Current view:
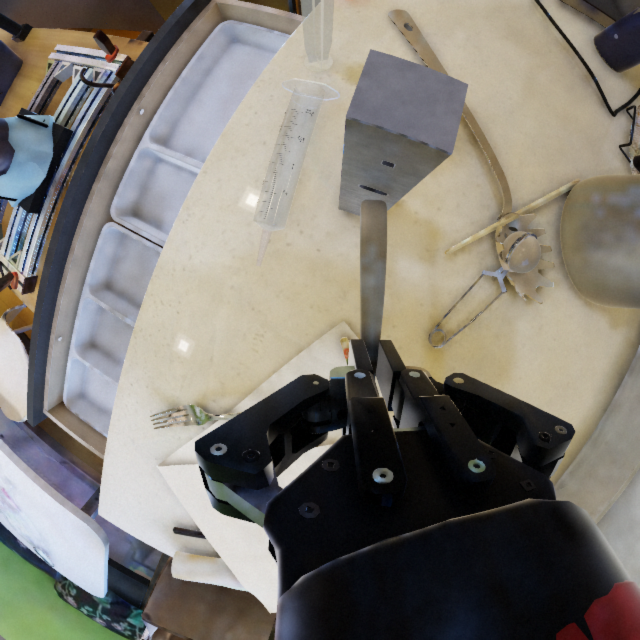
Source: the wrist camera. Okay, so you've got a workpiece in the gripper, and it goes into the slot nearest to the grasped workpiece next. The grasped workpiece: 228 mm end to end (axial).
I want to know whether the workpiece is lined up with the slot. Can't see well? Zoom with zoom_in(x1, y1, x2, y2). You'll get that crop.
zoom_in(320, 170, 450, 300)
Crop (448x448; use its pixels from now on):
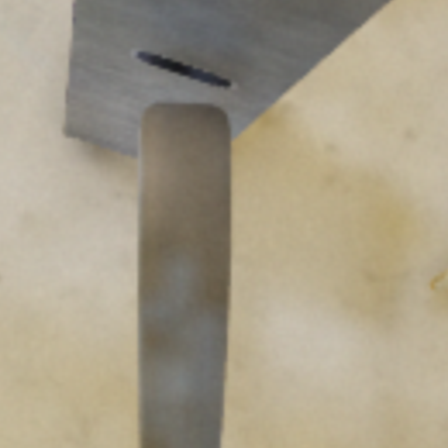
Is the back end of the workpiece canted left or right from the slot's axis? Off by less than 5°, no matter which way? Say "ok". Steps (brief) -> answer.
Leading end at (185, 103)
30 mm back along its center line: (183, 287)
If it were straight, that would be at (129, 279)
The difference has a component of 53.0 px right
At about 6.37 px/mm, that's 53.0 / 6.37 = 8.3 mm
Its back end leans asin(8.3 / 30) = 16° that way, so its leading end points left
So: right
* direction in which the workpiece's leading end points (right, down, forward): [0.03, -1.00, -0.09]
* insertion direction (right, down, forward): [0.30, -0.93, -0.20]
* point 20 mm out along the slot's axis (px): (149, 179)
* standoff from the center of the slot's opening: 7.4 mm
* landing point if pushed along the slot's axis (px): (198, 61)
